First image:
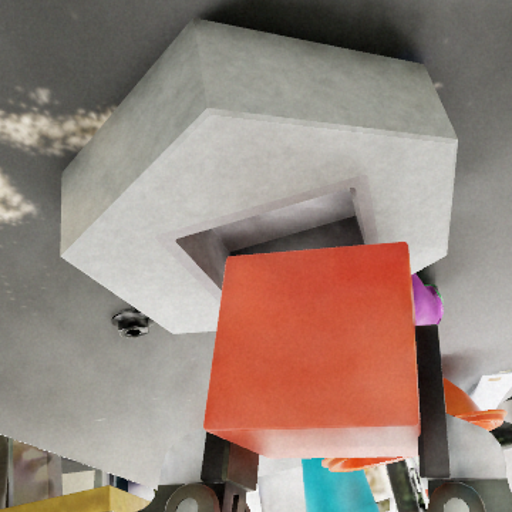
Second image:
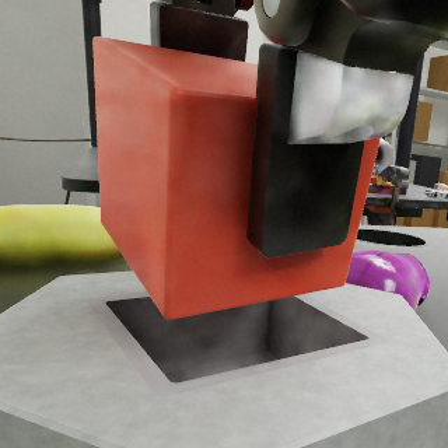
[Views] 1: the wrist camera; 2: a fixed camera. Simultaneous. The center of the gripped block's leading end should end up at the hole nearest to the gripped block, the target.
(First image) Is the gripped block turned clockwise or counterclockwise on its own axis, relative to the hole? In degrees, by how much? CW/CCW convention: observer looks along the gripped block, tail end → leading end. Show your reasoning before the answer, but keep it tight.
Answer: Across its leading end, its midline runs from (255, 294) to (412, 283)
Matched to the hole, that would run from (254, 293) to (412, 283)
So it's rolled about 1° counterclockwise
Answer: counterclockwise, 1 deg
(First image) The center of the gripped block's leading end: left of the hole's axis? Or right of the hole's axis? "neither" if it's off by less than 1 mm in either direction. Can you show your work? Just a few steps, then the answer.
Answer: Leading end at (331, 288), hole at (287, 257)
Gap along the axis ≈ 13.8 mm
Pushed straight in, it lands at (321, 249)
Its miss has a component of 35.0 px right
Scale that way ≈ 3.3 px/mm
Offset = 35.0 / 3.3 = 10.6 mm
Answer: right
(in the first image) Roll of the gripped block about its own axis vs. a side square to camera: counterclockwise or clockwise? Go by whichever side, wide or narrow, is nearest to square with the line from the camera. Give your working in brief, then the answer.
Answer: Across its leading end, its midline runs from (255, 294) to (412, 283)
Square to the camera, that would run from (251, 287) to (411, 290)
So it's rolled about 12° counterclockwise
Answer: counterclockwise
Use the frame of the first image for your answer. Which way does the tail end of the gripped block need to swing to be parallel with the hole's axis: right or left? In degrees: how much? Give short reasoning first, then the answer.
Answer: Leading end at (331, 288)
30 mm back along its center line: (329, 389)
If it were straight, that would be at (357, 387)
The difference has a component of 27.5 px left
At about 3.78 px/mm, that's 27.5 / 3.78 = 7.3 mm
Its tail end leans asin(7.3 / 30) = 14° that way, so its leading end points right
Answer: right, 14 deg
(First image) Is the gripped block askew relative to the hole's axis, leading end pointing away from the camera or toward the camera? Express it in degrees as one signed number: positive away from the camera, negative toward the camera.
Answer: 1
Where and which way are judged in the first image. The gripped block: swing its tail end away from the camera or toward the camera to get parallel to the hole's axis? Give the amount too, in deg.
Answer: away, 1 deg
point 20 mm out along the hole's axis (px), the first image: (300, 316)
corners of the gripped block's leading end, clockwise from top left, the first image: (225, 254), (408, 239), (415, 315), (278, 324)
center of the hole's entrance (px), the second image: (236, 319)
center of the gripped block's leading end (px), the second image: (224, 256)
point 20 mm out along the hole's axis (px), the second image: (238, 241)
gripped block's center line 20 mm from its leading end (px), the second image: (231, 182)
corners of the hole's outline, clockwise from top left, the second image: (104, 301), (271, 283), (371, 338), (172, 384)
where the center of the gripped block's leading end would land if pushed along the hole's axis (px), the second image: (222, 306)
